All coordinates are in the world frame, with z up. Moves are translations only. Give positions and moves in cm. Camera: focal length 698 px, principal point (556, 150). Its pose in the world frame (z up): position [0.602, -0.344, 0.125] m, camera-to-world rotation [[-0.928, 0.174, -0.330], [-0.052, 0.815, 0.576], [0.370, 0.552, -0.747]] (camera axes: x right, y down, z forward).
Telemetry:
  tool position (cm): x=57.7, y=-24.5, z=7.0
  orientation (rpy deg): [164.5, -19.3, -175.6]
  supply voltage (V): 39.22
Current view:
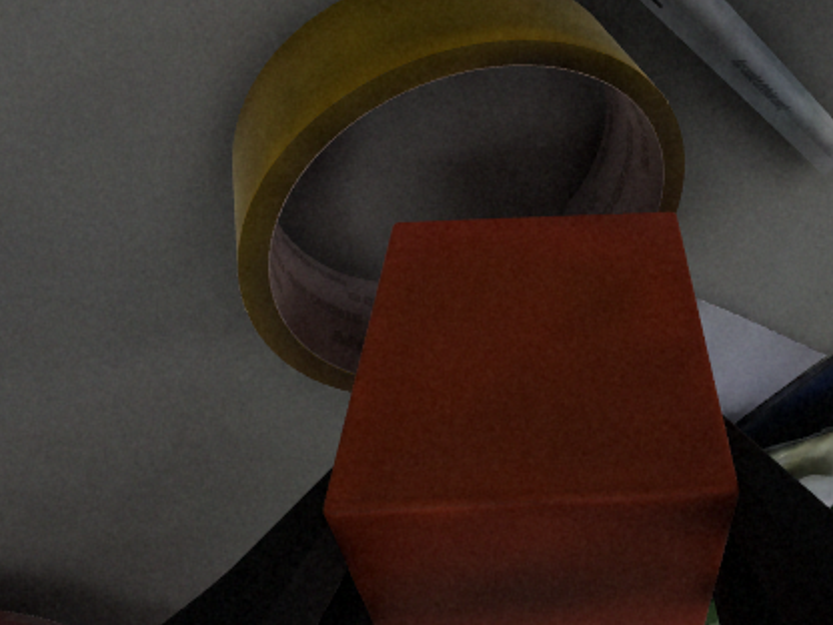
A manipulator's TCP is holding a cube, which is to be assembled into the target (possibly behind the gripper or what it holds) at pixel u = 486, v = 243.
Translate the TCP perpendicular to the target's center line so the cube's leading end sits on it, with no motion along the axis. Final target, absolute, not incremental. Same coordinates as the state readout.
x=58.4, y=-25.5, z=7.0

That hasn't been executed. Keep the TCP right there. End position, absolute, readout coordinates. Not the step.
x=57.7, y=-24.5, z=7.0
